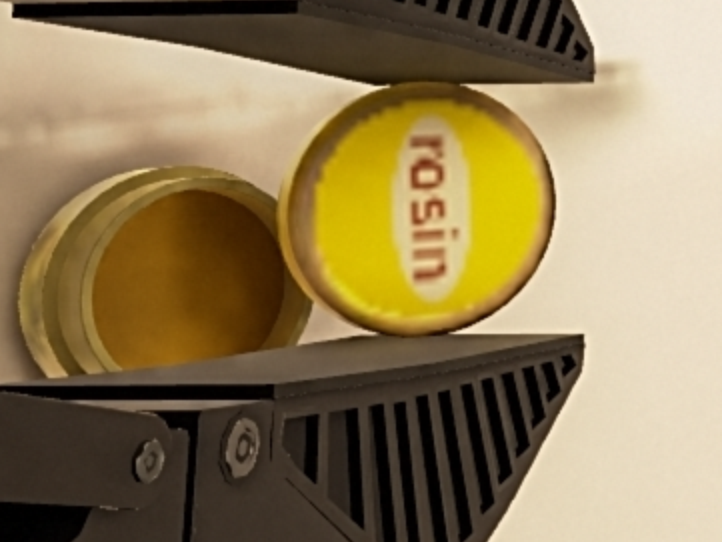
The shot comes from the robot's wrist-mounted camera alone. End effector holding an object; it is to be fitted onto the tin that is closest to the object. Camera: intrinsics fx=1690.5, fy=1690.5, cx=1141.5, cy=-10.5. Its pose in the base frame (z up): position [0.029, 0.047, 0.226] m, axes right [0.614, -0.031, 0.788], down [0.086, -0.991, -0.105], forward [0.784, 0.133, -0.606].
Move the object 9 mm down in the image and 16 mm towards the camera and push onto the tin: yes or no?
No. Swing the object's tail end 16.5 degrees away from the camera, pivoting on its leading end. Then make that move, and guide it straight on.
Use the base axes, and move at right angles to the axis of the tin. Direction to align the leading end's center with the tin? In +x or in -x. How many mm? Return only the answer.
-x, 16 mm
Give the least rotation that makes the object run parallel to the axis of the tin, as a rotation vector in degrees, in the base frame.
[0, 17, 0]
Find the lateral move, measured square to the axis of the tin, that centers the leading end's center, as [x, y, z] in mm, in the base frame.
[-16.1, -8.8, 0.0]
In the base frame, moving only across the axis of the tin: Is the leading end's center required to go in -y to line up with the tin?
yes
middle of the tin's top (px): [204, 289]
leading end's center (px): [414, 208]
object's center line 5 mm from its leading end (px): [424, 208]
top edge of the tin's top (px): [210, 176]
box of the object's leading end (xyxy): [277, 86, 539, 335]
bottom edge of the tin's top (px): [198, 405]
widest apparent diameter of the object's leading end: 266 px
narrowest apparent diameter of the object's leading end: 246 px
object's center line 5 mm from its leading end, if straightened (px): [436, 207]
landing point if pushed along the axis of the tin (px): [340, 212]
